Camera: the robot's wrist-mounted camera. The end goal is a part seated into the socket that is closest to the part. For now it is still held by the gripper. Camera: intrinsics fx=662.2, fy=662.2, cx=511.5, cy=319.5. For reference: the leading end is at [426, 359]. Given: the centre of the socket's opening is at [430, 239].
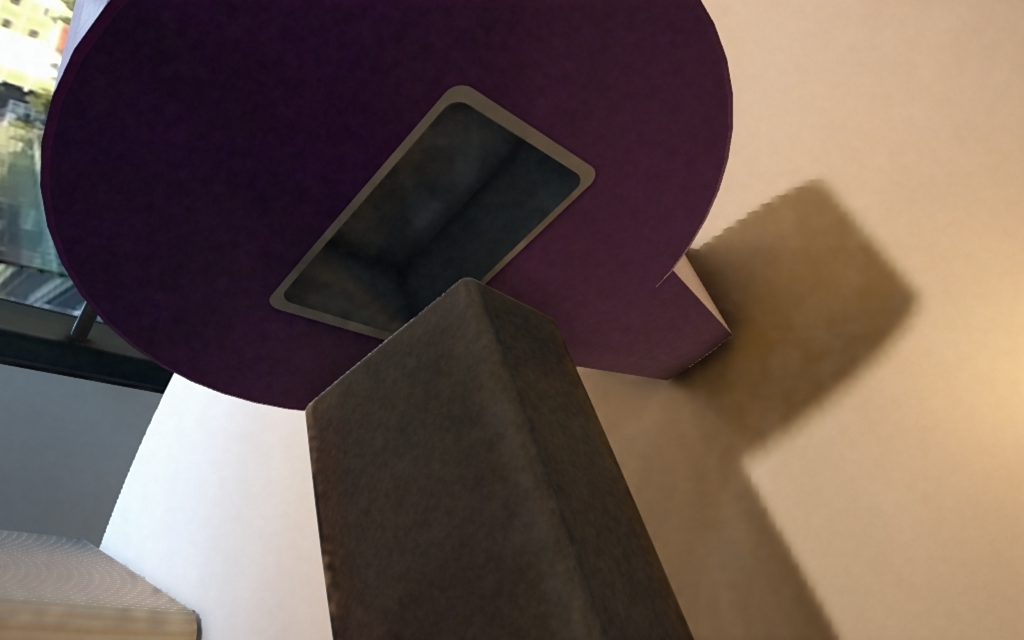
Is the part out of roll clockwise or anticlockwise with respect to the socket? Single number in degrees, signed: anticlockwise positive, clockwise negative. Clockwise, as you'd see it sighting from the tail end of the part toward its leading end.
-5.4
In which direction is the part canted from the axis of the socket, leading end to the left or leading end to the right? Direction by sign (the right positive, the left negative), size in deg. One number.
-1.4
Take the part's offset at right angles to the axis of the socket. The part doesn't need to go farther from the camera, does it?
No, it doesn't.
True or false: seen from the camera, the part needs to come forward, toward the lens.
True
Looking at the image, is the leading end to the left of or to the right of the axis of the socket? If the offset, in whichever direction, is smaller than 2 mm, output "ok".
left
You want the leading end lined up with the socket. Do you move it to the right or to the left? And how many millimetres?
6.8 mm right
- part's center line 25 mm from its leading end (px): [455, 465]
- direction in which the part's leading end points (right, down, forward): [-0.29, -0.76, 0.58]
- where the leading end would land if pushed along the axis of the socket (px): [415, 310]
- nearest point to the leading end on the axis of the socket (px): [445, 290]
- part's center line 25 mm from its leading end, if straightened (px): [452, 465]
